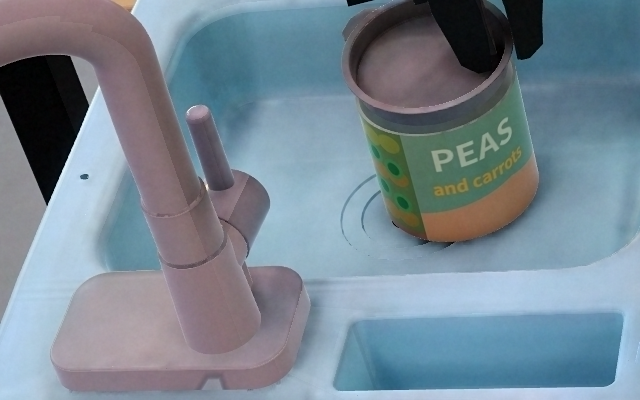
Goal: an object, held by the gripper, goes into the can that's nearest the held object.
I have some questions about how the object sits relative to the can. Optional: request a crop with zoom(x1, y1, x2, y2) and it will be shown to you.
zoom(230, 0, 550, 320)
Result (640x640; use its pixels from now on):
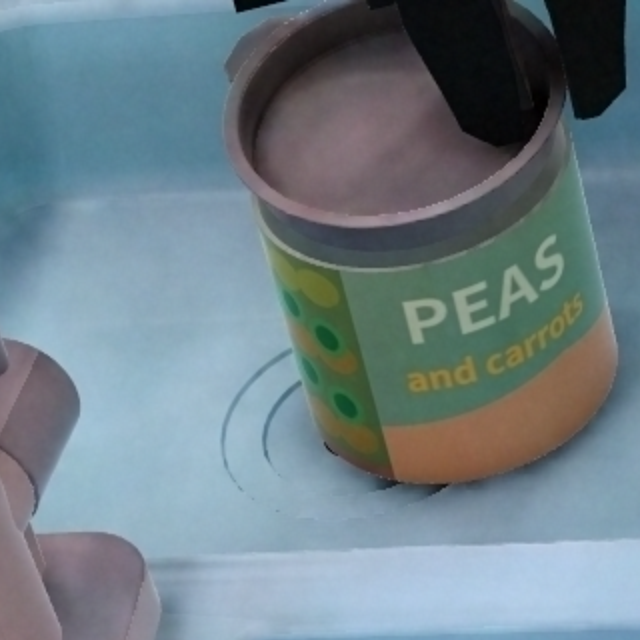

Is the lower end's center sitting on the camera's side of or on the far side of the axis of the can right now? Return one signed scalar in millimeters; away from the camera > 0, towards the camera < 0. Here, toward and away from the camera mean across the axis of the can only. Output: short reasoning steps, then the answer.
Lower end at (403, 138), can at (410, 166)
Gap along the axis ≈ 7.6 mm
Pushed straight in, it lands at (411, 169)
Its miss has a component of 3.1 px towards the camera
Scale that way ≈ 3.12 px/mm
Offset = 3.1 / 3.12 = 1.0 mm
Final answer: -1.0

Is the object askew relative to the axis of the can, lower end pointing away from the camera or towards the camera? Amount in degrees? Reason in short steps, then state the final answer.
Lower end at (403, 138)
10 mm back along its center line: (393, 101)
If it were straight, that would be at (393, 97)
The difference has a component of 3.8 px towards the camera
At about 3.09 px/mm, that's 3.8 / 3.09 = 1.2 mm
Its tail end leans asin(1.2 / 10) = 7° that way, so its lower end points away from the camera
Final answer: Away, 7 degrees

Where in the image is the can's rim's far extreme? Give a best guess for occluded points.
(388, 76)

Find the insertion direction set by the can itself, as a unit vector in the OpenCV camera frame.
[0.23, 0.74, 0.63]

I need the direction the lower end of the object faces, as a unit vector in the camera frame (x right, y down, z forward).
[0.22, 0.66, 0.72]
